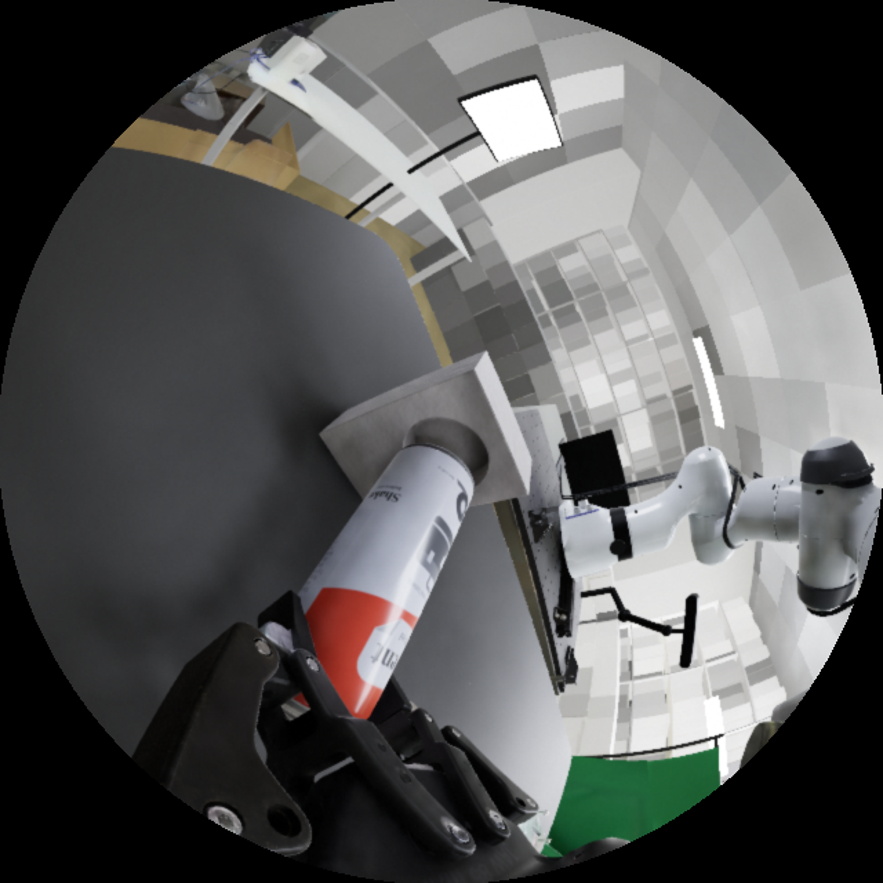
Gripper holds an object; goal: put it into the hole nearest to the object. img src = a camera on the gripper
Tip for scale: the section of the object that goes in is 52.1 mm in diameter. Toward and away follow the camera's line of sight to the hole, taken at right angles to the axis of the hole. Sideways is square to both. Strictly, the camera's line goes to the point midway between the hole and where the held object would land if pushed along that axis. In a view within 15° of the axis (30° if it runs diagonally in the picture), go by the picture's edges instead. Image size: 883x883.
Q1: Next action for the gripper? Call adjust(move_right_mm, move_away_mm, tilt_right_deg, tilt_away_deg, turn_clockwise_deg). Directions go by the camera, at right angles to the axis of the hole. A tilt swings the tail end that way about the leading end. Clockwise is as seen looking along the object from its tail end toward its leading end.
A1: adjust(0.5, -12.4, 2, -8, 0)

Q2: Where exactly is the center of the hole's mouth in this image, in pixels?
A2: x=444, y=457

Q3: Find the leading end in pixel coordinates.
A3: x=434, y=475

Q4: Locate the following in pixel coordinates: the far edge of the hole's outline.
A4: x=429, y=486

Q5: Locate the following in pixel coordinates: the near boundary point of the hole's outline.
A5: x=461, y=423

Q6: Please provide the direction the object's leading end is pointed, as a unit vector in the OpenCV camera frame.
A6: [0.36, -0.59, 0.72]

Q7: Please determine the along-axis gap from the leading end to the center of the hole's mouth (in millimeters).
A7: 4.7 mm

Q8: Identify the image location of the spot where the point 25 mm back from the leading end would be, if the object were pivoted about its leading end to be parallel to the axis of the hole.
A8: x=420, y=503

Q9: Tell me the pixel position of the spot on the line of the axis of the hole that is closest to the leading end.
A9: x=442, y=462

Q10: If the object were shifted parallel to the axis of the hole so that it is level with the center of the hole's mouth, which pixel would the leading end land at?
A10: x=436, y=471

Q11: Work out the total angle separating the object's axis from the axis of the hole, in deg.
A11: 8°
